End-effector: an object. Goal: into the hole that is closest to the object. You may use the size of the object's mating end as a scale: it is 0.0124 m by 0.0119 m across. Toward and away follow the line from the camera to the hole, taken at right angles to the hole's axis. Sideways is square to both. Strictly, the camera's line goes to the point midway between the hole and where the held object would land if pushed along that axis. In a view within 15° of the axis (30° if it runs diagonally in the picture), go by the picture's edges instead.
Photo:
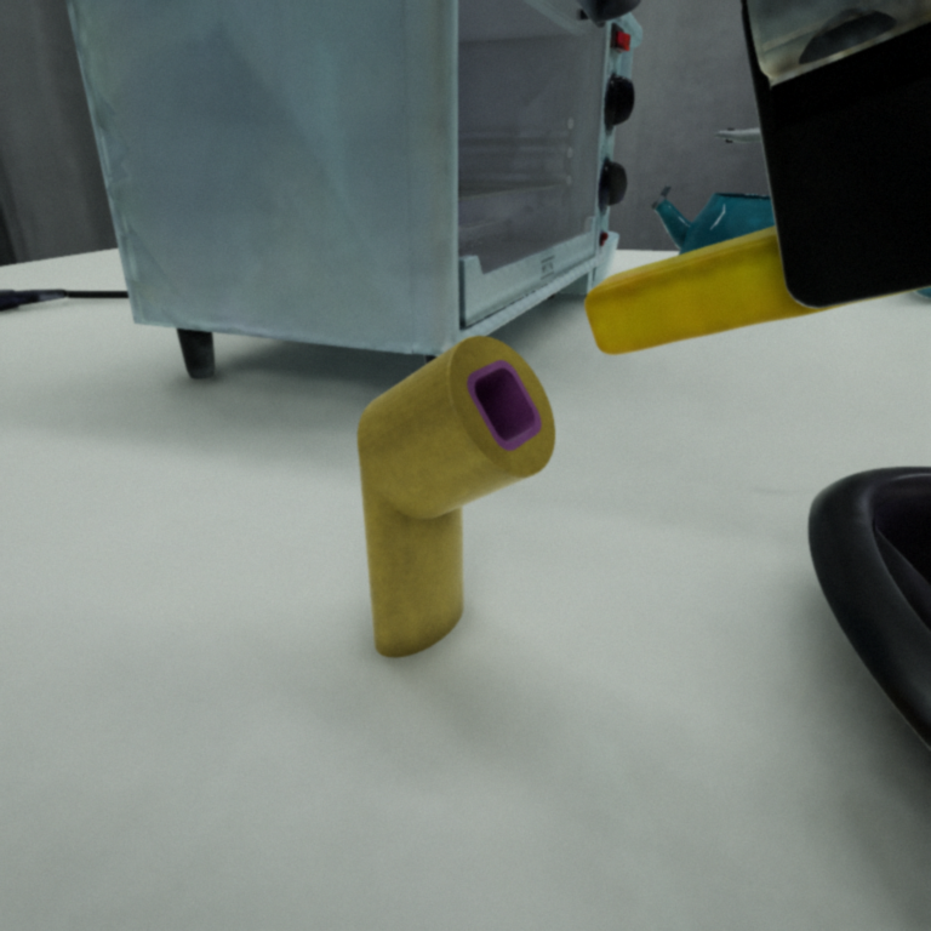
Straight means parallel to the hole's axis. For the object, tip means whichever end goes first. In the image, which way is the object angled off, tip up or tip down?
Tip up
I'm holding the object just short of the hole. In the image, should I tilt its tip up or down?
Down
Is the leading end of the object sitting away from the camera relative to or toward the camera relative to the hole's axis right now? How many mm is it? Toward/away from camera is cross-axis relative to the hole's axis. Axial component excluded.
0.4 mm toward
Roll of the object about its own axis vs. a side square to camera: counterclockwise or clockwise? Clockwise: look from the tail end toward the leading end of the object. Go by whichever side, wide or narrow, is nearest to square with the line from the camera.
Counterclockwise
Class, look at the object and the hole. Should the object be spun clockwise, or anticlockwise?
clockwise
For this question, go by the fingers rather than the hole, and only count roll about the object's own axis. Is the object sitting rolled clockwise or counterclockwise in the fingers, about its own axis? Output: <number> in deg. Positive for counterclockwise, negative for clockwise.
9
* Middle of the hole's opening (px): (506, 404)
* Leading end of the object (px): (598, 319)
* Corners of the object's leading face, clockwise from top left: (575, 298), (600, 279), (619, 338), (596, 360)
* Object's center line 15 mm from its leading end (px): (685, 296)
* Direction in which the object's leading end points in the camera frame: [-0.77, 0.09, 0.63]
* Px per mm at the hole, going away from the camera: 3.0
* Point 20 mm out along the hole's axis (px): (587, 359)
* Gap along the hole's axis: 25.7 mm
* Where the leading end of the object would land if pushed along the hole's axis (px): (492, 381)
